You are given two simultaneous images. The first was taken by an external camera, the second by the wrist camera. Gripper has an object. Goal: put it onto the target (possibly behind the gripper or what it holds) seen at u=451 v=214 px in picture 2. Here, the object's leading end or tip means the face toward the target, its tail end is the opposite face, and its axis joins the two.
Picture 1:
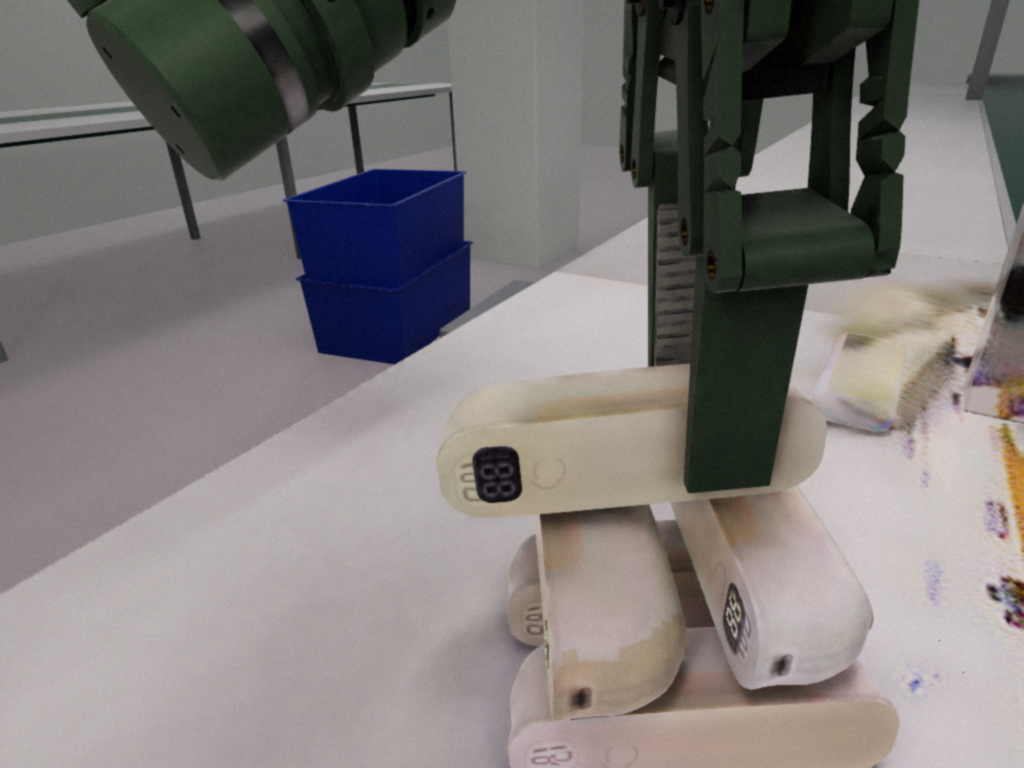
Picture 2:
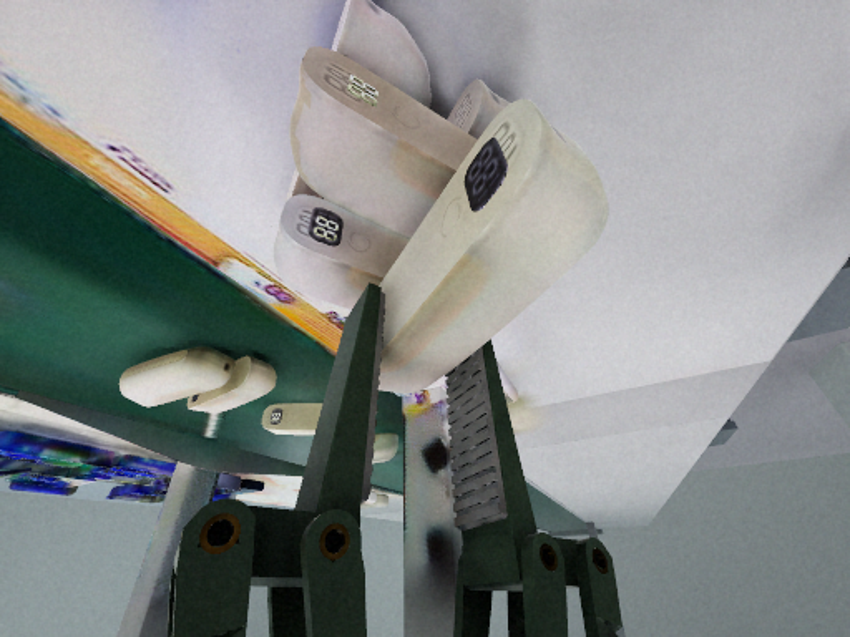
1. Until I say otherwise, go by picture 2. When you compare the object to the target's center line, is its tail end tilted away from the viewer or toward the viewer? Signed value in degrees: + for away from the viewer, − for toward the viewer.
-3
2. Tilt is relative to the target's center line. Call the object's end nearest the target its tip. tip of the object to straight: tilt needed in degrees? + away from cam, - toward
-3°
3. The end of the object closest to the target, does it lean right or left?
It leans left.
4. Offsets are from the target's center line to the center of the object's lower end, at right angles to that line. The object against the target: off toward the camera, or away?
away
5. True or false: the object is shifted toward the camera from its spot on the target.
False
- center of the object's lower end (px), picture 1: (622, 479)
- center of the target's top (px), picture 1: (583, 507)
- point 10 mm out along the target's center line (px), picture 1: (583, 481)
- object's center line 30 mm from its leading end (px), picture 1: (621, 398)
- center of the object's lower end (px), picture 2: (441, 256)
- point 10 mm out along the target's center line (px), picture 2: (453, 233)
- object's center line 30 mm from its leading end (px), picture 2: (451, 321)
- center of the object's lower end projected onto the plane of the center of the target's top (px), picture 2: (440, 242)
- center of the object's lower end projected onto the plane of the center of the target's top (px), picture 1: (621, 498)
